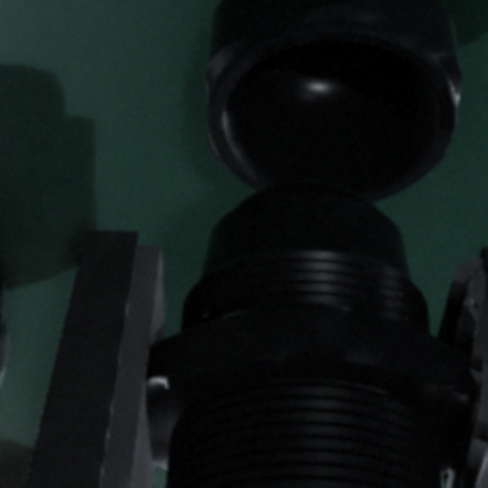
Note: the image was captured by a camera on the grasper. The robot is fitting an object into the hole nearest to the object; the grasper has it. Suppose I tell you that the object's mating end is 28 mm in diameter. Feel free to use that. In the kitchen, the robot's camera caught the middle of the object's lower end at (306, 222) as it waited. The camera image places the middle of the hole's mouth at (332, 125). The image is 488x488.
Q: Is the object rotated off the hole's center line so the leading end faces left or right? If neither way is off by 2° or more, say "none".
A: none
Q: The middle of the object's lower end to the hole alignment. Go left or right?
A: Right
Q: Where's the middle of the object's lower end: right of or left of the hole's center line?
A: Left
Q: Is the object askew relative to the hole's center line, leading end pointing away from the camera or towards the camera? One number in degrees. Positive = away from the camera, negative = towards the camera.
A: -6.7
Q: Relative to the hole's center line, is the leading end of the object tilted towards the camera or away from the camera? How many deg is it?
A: 6.7° towards
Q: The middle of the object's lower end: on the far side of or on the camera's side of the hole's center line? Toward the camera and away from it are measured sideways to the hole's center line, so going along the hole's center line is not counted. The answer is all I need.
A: Far side
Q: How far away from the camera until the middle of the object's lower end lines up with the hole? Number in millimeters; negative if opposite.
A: -1
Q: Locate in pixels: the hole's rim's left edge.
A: (223, 128)
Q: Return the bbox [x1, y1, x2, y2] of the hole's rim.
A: [224, 42, 440, 198]
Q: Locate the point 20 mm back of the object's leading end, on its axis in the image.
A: (305, 351)
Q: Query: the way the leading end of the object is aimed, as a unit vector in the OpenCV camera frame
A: [0.00, -0.75, 0.66]
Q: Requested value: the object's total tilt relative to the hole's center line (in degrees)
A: 6.8
